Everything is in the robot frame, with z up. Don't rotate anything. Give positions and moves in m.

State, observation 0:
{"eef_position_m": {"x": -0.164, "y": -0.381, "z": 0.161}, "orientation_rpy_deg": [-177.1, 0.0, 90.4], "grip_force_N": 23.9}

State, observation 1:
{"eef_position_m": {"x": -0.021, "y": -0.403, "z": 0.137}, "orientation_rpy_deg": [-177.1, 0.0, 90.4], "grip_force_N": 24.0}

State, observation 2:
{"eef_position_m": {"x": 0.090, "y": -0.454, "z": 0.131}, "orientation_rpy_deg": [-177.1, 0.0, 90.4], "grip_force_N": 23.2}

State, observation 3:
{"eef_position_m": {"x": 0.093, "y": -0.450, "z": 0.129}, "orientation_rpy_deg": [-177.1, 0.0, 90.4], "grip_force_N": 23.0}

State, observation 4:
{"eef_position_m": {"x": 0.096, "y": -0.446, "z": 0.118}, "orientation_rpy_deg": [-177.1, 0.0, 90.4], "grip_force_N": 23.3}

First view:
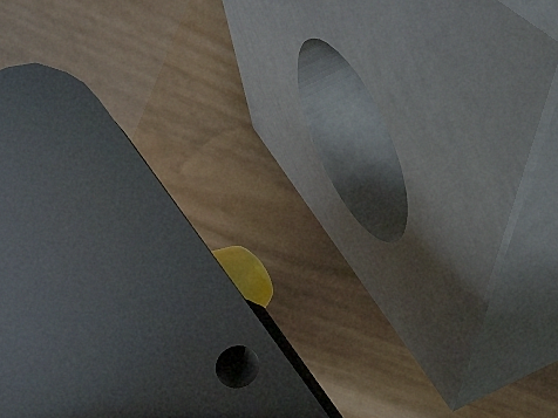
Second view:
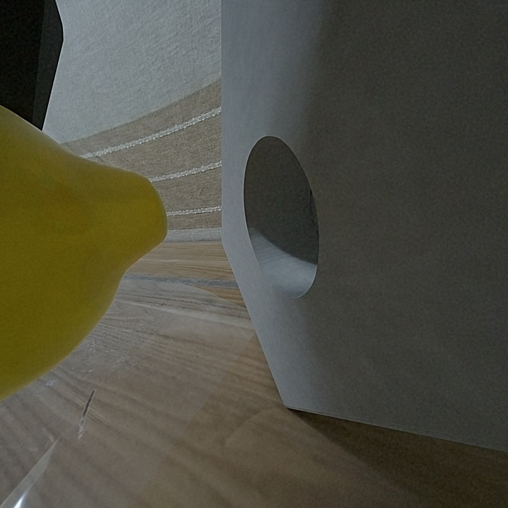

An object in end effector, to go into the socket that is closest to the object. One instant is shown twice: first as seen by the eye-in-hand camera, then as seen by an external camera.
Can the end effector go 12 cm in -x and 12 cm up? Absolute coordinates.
{"x": -0.024, "y": -0.446, "z": 0.238}

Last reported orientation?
[-177.1, 0.0, 90.4]
